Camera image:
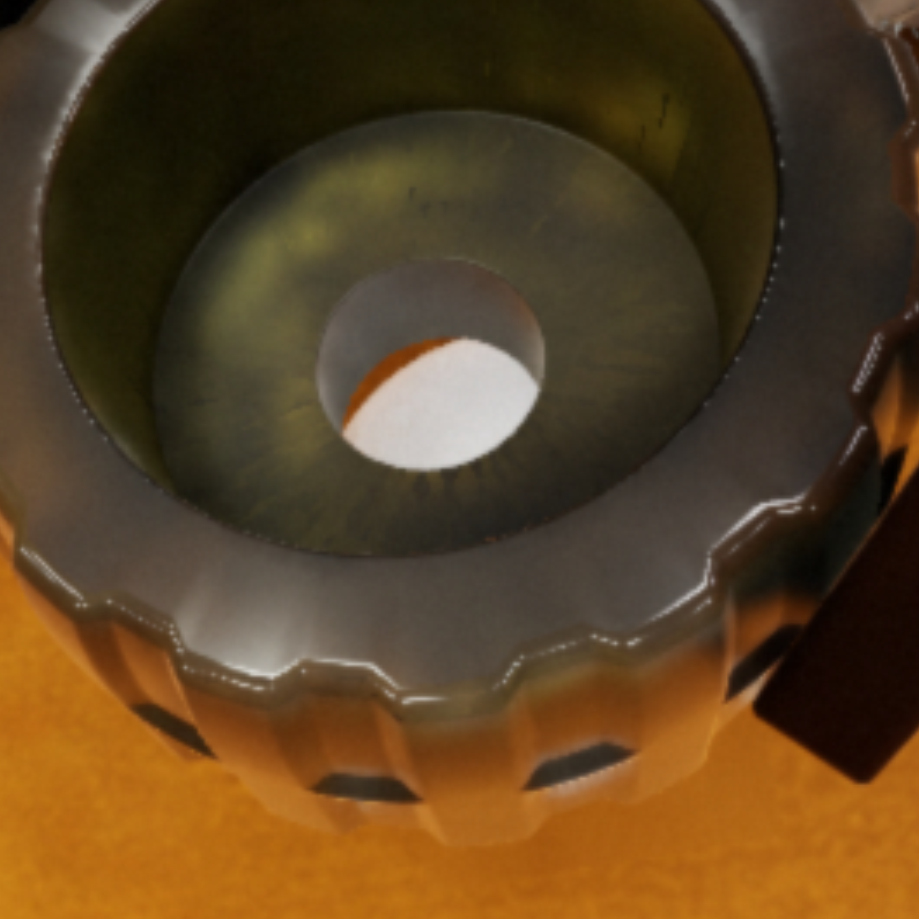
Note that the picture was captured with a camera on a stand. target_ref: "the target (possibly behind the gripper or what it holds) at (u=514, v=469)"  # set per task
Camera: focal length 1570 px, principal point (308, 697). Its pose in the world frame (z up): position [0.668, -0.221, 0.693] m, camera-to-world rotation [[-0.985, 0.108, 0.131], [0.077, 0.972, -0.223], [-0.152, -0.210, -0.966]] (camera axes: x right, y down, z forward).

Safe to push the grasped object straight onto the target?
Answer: Not yet. Tilt the grasped object's tail end 2.3 degrees towards the camera, pivoting on its leading end. Shift the grasped object 5 mm right. Then push it straight on.
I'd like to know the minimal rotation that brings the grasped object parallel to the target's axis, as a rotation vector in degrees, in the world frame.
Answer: [-2, -1, 0]
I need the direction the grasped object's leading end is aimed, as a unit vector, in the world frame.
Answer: [-0.01, 0.04, -1.00]
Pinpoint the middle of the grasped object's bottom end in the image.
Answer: (444, 437)
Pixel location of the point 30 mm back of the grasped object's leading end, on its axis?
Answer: (399, 220)
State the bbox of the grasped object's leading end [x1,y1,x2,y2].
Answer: [46, 74, 877, 848]
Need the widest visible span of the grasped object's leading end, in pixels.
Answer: 837 px
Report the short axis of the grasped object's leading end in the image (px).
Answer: 761 px
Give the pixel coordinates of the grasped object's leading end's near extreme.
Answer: (494, 847)
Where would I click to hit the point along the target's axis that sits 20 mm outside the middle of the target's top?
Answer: (507, 364)
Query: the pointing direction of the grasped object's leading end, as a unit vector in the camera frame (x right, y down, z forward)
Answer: [0.17, 0.25, 0.95]
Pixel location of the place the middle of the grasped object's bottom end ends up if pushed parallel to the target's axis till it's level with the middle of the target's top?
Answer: (452, 476)
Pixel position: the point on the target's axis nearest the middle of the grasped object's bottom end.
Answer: (511, 429)
